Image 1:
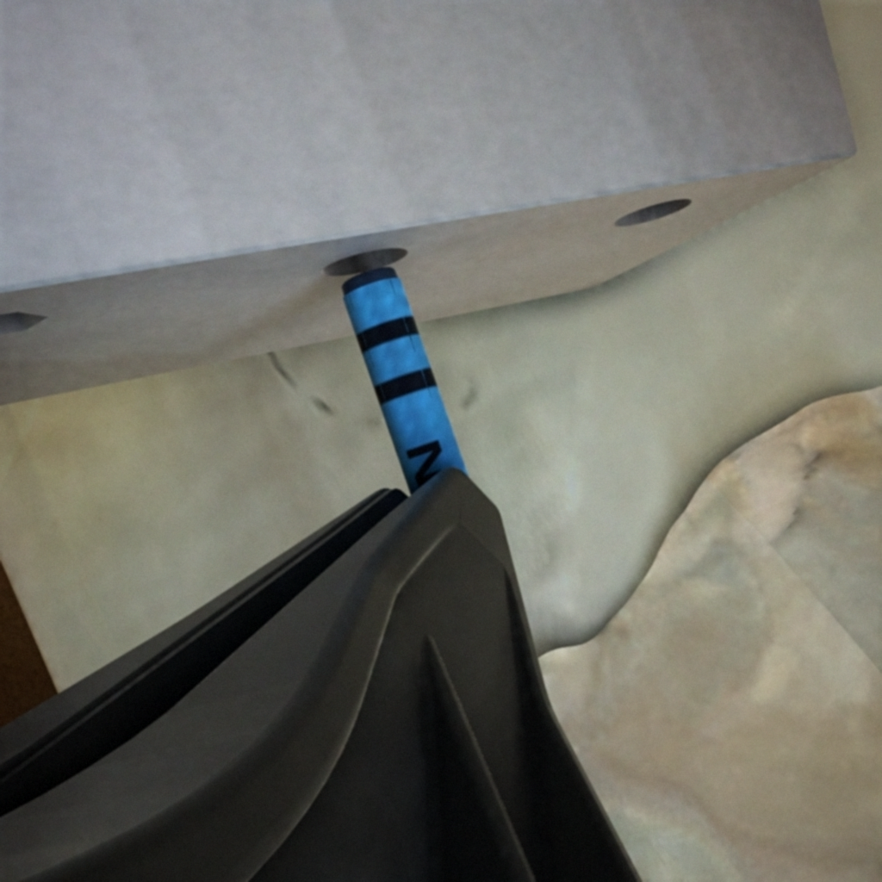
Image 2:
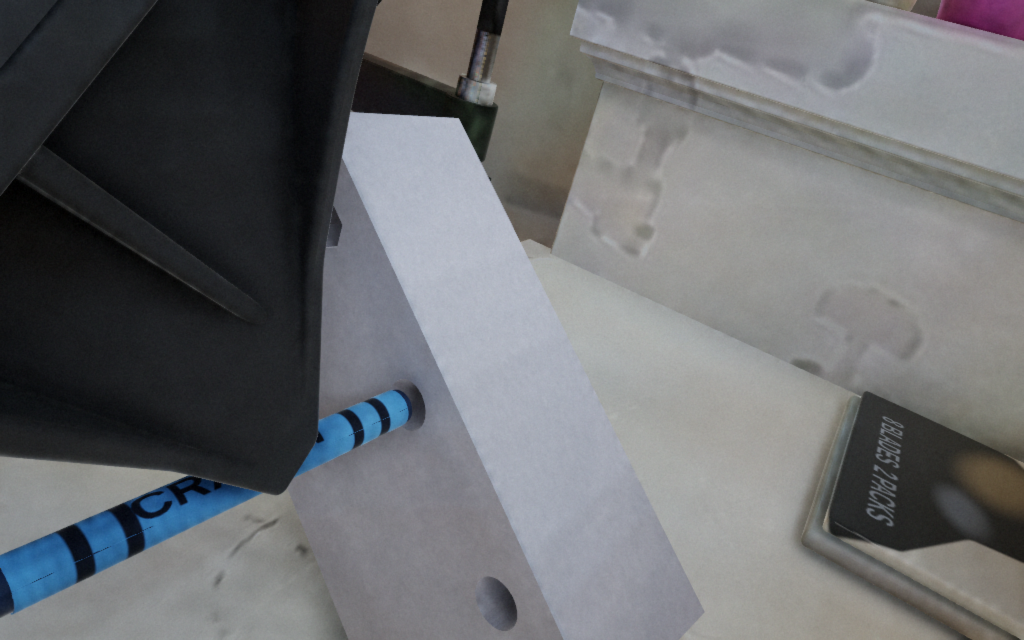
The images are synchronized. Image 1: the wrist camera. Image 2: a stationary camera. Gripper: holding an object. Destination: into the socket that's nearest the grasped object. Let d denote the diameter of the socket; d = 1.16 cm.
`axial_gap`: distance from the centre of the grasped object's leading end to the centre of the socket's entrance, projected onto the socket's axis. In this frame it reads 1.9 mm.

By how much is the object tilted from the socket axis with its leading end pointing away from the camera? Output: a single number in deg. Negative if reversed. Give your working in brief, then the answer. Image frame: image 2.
Leading end at (401, 405)
50 mm back along its center line: (175, 507)
If it were straight, that would be at (162, 486)
The difference has a component of 5.1 px toward the camera
At about 2.39 px/mm, that's 5.1 / 2.39 = 2.1 mm
Its rear end leans asin(2.1 / 50) = 2° that way, so its leading end points away from the camera
Final answer: +2
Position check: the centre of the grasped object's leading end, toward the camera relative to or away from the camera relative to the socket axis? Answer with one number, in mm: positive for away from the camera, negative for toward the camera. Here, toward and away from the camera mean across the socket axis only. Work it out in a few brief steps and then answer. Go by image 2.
Image 2: leading end at (401, 405), socket at (407, 405)
Image 1: leading end at (367, 276), socket at (364, 262)
Let g be the gap along the axis, d the offset away from image 2's camera, and s the offset downward in image 2
s ≈ -0.4 mm
In image 2 it looks 1.2 mm out along the axis: 0.79 g + 0.61 d = 1.2
In image 1 it looks 1.7 mm out along the axis: 0.98 g + 0.18 d + 0.1 s = 1.7
Solving: g = 1.9 mm, d = -0.4 mm
Final answer: -0.4
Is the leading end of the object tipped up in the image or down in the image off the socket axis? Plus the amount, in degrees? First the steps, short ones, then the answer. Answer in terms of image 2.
Leading end at (401, 405)
50 mm back along its center line: (175, 507)
If it were straight, that would be at (162, 486)
The difference has a component of 24.0 px down in the image
At about 6.3 px/mm, that's 24.0 / 6.3 = 3.8 mm
Its rear end leans asin(3.8 / 50) = 4° that way, so its leading end points up in the image
Final answer: up, 4 degrees
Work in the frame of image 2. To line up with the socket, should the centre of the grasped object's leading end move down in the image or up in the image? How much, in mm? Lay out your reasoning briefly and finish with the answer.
Leading end at (401, 405), socket at (407, 405)
Gap along the axis ≈ 1.9 mm
Pushed straight in, it lands at (407, 403)
Its miss has a component of 1.7 px up in the image
Scale that way ≈ 4.66 px/mm
Offset = 1.7 / 4.66 = 0.4 mm
Final answer: down, 0.4 mm
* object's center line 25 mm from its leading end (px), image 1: (430, 458)
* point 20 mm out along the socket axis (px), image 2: (328, 431)
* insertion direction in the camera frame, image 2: [0.65, -0.17, 0.74]
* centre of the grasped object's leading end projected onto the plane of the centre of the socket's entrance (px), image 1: (363, 261)
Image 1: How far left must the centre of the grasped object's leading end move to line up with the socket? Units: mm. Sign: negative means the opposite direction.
-0.1
